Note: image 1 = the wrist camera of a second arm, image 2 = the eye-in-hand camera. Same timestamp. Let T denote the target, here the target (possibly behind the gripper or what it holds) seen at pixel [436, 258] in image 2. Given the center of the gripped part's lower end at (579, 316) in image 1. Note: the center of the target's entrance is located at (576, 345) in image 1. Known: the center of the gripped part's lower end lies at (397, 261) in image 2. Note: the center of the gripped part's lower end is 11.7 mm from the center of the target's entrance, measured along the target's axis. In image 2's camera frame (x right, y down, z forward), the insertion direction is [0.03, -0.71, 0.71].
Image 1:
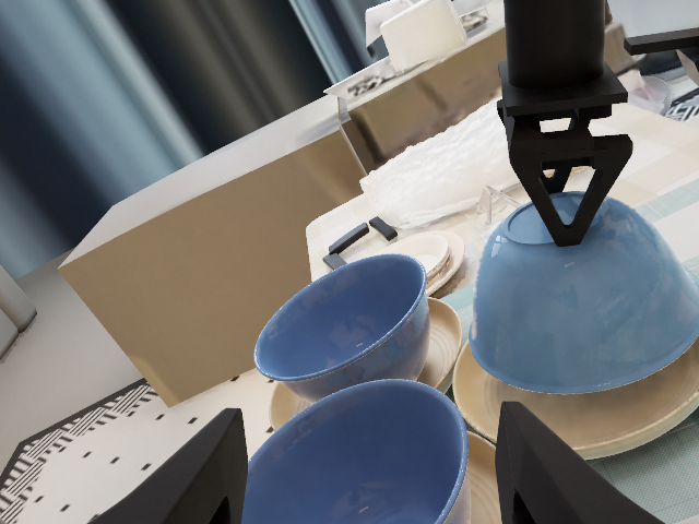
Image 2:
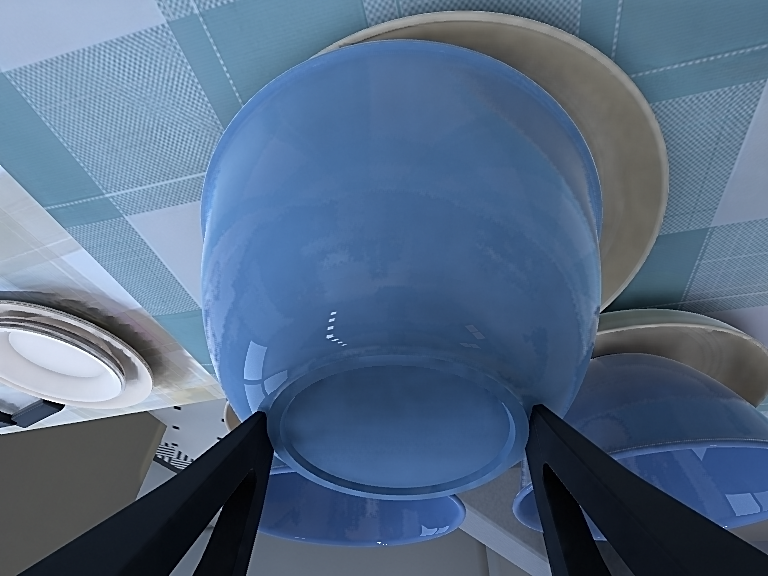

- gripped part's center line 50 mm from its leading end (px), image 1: (565, 261)
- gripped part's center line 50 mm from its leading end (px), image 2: (397, 343)
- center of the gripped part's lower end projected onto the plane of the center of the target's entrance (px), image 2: (397, 245)
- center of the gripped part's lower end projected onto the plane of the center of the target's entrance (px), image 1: (584, 327)
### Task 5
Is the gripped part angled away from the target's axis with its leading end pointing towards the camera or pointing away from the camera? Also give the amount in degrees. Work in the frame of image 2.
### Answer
away, 6 deg
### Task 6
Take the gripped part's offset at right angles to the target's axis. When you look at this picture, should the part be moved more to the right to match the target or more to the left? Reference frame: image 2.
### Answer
right
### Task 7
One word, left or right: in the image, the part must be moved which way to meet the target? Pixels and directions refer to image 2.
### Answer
right
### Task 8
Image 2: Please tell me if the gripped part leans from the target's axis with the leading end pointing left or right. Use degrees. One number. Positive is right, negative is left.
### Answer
0
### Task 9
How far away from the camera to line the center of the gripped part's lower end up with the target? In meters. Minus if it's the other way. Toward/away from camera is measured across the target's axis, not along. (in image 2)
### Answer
+0.0097
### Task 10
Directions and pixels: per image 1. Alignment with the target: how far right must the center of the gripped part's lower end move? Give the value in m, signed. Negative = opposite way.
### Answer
-0.0103
